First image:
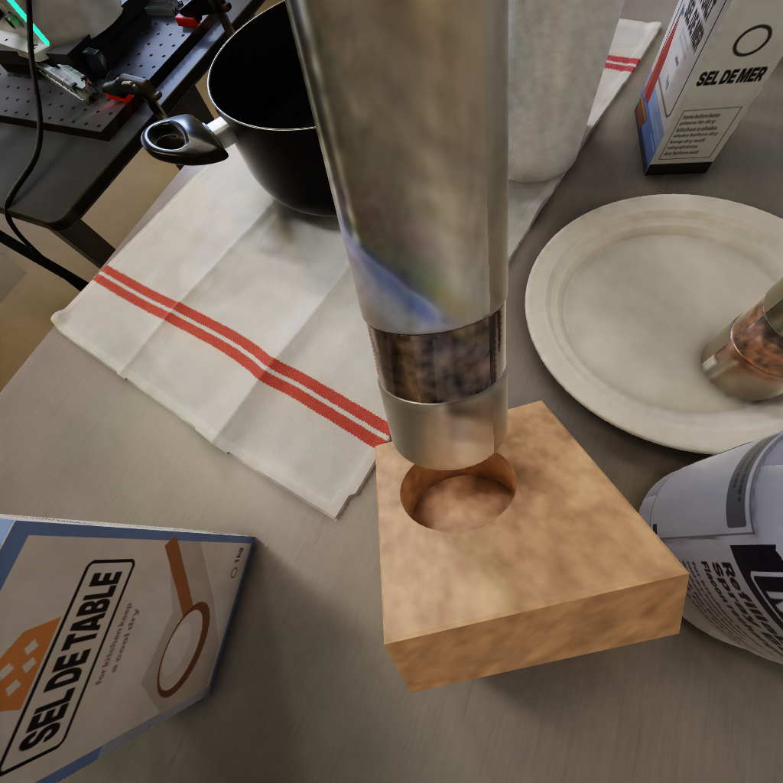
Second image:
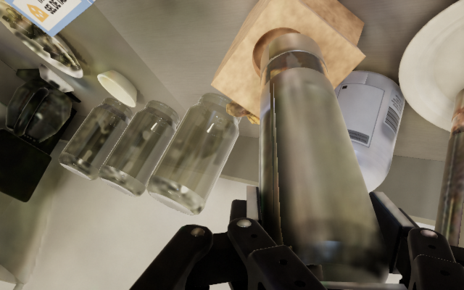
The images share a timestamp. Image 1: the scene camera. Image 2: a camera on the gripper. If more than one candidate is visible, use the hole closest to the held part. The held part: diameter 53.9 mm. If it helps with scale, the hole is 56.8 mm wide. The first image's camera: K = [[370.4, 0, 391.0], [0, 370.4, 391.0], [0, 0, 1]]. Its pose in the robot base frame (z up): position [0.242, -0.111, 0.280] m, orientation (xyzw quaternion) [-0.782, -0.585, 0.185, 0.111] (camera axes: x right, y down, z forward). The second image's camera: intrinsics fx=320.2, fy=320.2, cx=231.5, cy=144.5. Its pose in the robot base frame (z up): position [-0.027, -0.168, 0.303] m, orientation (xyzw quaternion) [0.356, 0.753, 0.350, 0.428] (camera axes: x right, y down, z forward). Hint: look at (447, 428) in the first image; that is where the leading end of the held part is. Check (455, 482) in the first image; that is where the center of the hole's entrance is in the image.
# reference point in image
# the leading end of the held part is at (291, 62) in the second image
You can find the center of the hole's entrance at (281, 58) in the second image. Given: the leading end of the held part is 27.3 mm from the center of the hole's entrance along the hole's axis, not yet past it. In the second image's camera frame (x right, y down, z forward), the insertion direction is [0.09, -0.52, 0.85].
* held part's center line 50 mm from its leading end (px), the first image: (436, 334)
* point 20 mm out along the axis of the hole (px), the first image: (447, 452)
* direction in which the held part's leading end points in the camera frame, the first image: [0.18, 0.80, 0.57]
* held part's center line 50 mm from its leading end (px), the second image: (295, 90)
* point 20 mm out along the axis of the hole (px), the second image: (282, 64)
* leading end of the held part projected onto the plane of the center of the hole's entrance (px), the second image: (289, 53)
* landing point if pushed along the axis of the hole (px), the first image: (458, 471)
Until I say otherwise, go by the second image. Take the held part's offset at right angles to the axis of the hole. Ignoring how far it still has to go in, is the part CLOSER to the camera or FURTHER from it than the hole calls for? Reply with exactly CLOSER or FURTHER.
CLOSER
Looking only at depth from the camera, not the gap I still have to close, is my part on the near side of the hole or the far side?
It's on the near side.
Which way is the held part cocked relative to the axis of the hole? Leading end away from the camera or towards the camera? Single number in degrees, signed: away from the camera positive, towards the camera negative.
-8.1
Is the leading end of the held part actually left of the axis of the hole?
no
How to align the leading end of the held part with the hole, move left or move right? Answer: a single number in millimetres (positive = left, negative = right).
+7.9
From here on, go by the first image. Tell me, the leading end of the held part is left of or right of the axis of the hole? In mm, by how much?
right, 2.9 mm
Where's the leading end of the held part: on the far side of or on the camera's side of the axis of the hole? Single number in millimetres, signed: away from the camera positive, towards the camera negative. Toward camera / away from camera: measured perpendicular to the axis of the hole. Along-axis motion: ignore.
+7.7
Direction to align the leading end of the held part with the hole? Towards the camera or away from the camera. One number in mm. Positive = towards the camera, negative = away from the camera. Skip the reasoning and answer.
+7.7
